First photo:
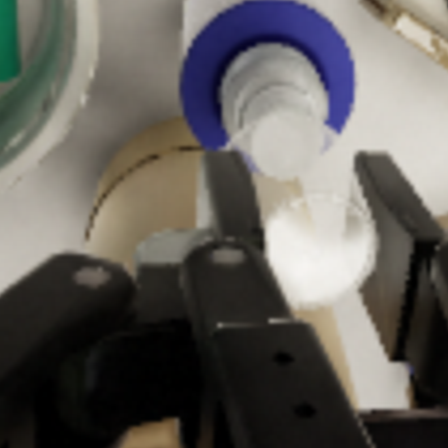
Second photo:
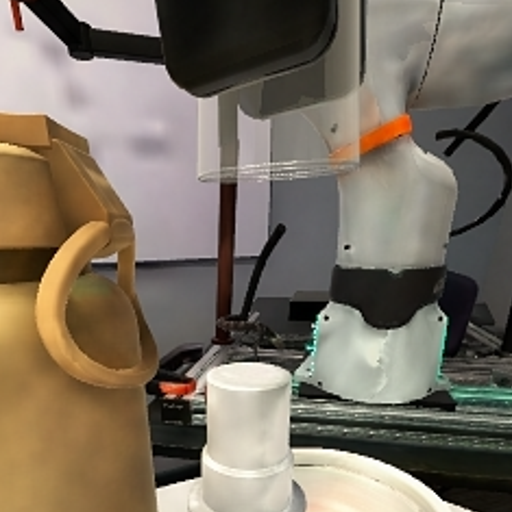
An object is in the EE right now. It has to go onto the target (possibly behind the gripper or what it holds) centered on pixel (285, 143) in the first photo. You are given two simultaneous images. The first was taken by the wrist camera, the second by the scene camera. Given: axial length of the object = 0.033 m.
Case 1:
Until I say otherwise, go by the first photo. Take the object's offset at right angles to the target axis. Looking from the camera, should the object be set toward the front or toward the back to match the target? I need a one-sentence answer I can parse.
It should be set toward the back.
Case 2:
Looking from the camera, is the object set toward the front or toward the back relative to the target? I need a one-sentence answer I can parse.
It is set toward the front.
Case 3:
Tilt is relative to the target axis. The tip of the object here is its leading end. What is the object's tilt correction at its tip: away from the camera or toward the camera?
The tip needs 2° away from the camera.
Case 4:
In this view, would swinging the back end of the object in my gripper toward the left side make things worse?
No
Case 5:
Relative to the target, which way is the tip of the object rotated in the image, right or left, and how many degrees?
Left, 4 degrees
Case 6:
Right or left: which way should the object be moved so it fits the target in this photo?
right
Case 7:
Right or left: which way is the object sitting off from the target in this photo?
left
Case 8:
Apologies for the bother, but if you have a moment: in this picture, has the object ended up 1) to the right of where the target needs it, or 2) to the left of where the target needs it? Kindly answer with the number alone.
2
